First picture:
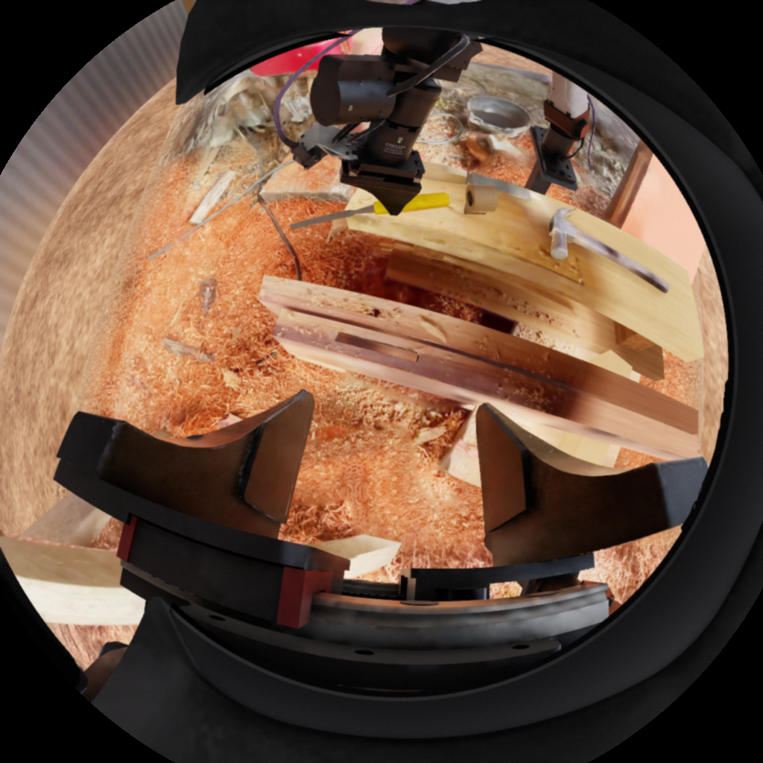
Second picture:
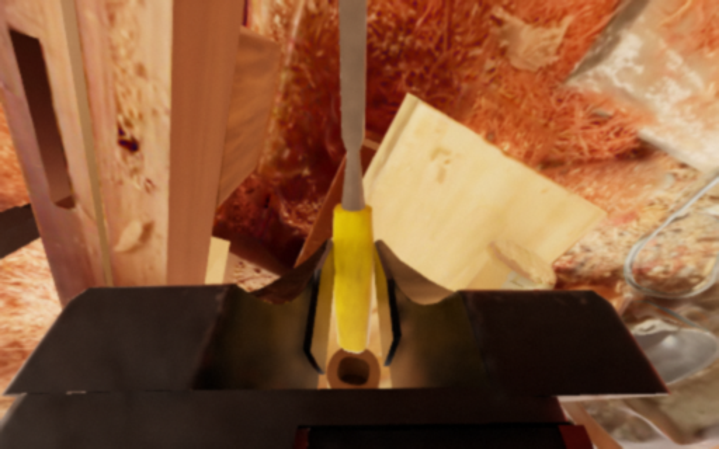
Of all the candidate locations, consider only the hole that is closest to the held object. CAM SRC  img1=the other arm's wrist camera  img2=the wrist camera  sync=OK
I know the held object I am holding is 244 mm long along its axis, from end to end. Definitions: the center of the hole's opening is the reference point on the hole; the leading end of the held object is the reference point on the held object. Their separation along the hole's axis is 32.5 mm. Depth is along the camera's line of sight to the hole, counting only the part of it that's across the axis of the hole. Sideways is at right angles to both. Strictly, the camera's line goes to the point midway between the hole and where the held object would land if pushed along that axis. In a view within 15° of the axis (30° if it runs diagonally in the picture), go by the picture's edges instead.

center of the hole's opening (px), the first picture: (469, 198)
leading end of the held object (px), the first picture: (449, 199)
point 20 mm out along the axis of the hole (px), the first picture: (457, 198)
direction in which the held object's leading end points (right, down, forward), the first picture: [0.99, -0.14, -0.10]
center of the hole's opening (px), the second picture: (353, 370)
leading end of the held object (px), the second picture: (353, 344)
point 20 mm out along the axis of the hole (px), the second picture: (353, 356)
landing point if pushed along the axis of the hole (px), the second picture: (353, 367)
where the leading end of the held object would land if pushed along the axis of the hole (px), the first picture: (469, 199)
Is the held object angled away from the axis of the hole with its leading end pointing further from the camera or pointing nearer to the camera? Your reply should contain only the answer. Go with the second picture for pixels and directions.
nearer
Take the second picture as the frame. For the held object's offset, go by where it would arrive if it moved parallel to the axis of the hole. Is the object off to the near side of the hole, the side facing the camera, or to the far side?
far
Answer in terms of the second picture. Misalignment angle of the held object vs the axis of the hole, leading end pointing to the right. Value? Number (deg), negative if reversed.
0
